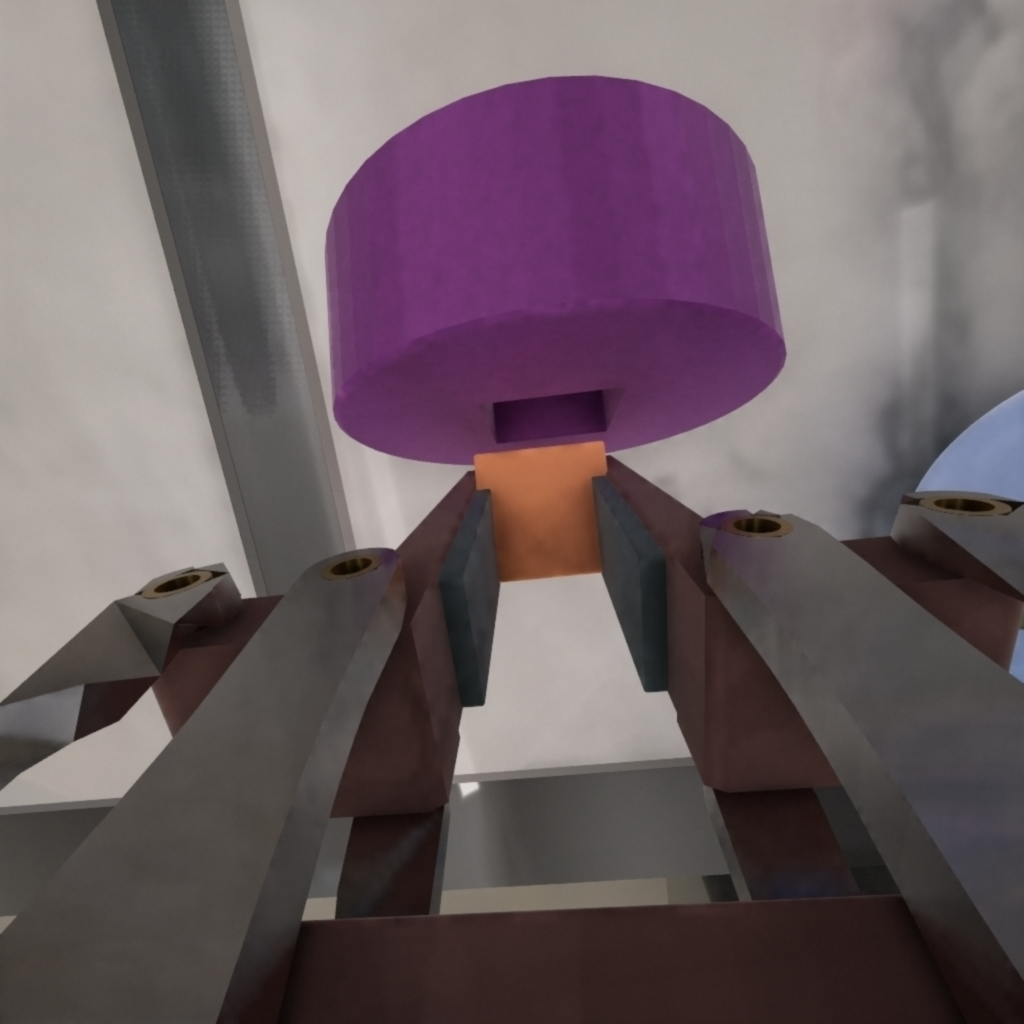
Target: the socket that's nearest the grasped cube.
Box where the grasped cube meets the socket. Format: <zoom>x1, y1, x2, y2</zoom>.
<zoom>410, 340, 740, 670</zoom>
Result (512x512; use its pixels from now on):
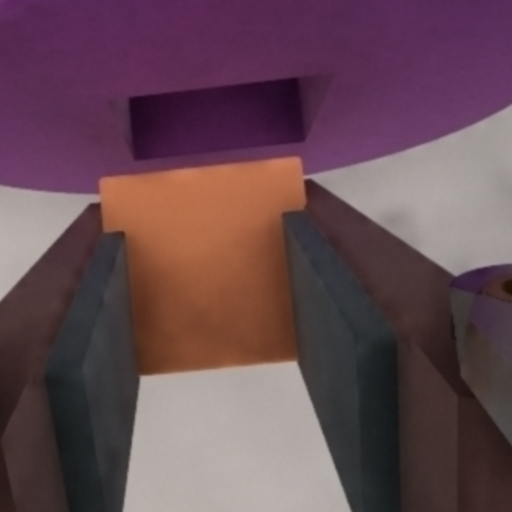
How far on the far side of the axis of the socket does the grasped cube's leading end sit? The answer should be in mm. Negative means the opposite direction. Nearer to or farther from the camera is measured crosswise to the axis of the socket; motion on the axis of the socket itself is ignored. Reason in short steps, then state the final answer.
Leading end at (198, 189), socket at (219, 123)
Gap along the axis ≈ 8.8 mm
Pushed straight in, it lands at (192, 134)
Its miss has a component of 7.8 px to the far side
Scale that way ≈ 1.91 px/mm
Offset = 7.8 / 1.91 = 4.1 mm
Answer: 4.1
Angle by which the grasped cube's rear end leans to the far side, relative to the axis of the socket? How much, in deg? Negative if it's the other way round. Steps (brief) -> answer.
If it were straight, the grasped cube would be seen about 78° from end-on
It's seen about 78° from end-on
Its rear end leans 78 - 78 = 0°
Answer: 0
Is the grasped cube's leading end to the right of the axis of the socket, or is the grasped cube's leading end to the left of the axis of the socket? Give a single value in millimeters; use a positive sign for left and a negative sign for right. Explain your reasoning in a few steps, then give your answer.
Leading end at (198, 189), socket at (219, 123)
Gap along the axis ≈ 8.8 mm
Pushed straight in, it lands at (192, 134)
Its miss has a component of 27.3 px left
Scale that way ≈ 6.5 px/mm
Offset = 27.3 / 6.5 = 4.2 mm
Answer: 4.2
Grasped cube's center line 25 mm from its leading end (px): (215, 349)
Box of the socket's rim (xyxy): [106, 72, 336, 161]
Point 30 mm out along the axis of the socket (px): (240, 321)
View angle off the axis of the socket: 73 deg
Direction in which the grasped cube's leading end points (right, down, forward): [-0.10, -0.99, 0.10]
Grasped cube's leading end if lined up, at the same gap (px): (225, 180)
